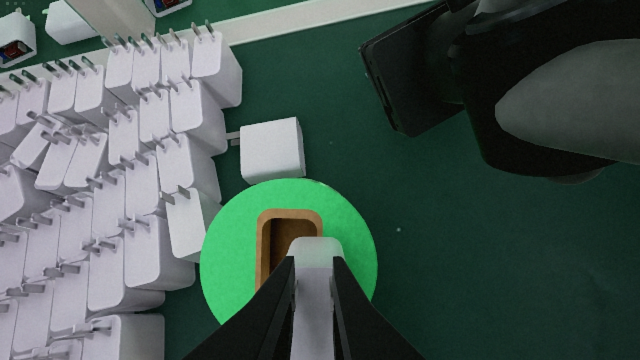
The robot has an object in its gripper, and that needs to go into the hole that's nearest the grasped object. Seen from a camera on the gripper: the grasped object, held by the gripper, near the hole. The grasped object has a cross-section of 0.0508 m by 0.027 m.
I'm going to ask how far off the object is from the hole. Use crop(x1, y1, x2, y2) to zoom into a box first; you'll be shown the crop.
crop(170, 110, 420, 360)
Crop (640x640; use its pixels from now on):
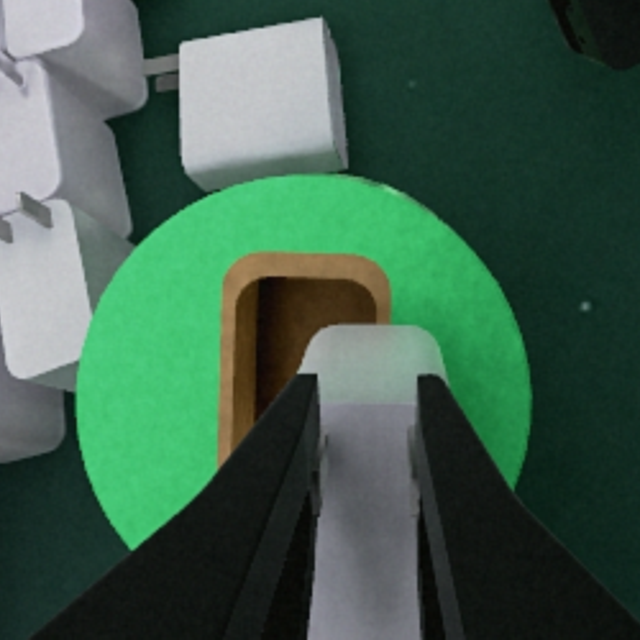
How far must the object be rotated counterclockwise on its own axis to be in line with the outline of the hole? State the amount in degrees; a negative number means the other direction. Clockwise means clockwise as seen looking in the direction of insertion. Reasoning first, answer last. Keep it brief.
Across its leading end, its midline runs from (306, 448) to (439, 449)
Matched to the hole, that would run from (306, 446) to (439, 451)
So it's rolled about 1° counterclockwise
=> -1
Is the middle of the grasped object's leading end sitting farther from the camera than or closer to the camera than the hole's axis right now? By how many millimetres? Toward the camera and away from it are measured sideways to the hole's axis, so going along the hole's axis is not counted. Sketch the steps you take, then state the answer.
Leading end at (373, 448), hole at (303, 403)
Gap along the axis ≈ 8.7 mm
Pushed straight in, it lands at (373, 435)
Its miss has a component of 18.5 px farther from the camera
Scale that way ≈ 4.69 px/mm
Offset = 18.5 / 4.69 = 3.9 mm
=> farther, 3.9 mm
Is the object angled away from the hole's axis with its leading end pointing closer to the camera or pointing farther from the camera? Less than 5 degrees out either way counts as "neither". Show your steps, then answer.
If it were straight, the object would be seen about 19° from end-on
It's seen about 20° from end-on
Its back end leans 20 - 19 = 1° farther from the camera, so its leading end points closer to the camera
=> neither
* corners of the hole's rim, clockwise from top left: (236, 275), (377, 279), (370, 532), (229, 527)
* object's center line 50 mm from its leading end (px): (367, 575)
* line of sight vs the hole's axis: 17 degrees
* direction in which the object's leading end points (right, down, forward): [0.00, -0.04, 1.00]
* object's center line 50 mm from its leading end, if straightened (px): (368, 565)
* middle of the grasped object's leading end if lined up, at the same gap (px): (299, 416)
